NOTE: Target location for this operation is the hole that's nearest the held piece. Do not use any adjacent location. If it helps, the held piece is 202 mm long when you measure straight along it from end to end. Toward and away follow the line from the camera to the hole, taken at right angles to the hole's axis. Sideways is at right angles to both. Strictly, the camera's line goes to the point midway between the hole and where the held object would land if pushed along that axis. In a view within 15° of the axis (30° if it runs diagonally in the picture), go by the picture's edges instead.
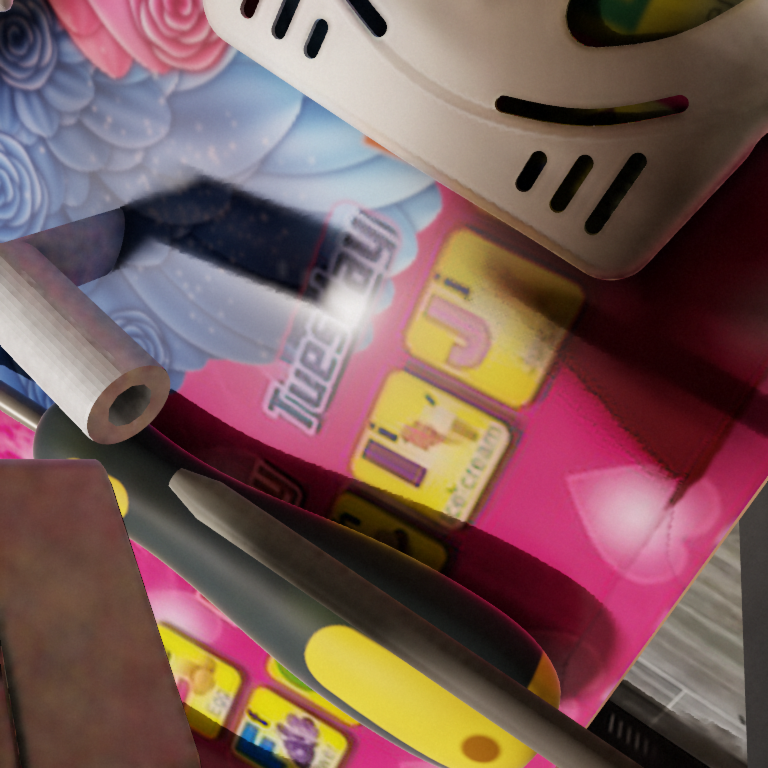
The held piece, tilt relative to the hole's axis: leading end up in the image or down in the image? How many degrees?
10 degrees down

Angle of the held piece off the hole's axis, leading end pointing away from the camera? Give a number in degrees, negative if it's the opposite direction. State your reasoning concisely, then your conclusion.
If it were straight, the held piece would be seen about 61° from end-on
It's seen about 73° from end-on
Its tail end leans 73 - 61 = 12° farther from the camera, so its leading end points closer to the camera
Answer: -12

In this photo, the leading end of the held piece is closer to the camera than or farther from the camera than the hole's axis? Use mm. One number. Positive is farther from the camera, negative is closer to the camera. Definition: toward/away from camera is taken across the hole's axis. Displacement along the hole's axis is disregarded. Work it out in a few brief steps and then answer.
Leading end at [175, 477], hole at [130, 405]
Gap along the axis ≈ 23.0 mm
Pushed straight in, it lands at [82, 383]
Its miss has a component of 47.9 px closer to the camera
Scale that way ≈ 3.68 px/mm
Offset = 47.9 / 3.68 = 13.0 mm
Answer: -13.0

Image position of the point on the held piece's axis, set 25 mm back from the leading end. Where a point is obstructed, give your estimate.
[318, 575]

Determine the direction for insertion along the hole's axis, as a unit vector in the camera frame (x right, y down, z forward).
[-0.71, -0.58, 0.39]

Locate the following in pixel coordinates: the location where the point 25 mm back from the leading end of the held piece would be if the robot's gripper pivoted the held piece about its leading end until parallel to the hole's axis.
[292, 595]

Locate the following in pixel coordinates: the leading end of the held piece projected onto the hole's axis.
[217, 492]

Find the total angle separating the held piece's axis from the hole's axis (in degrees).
16
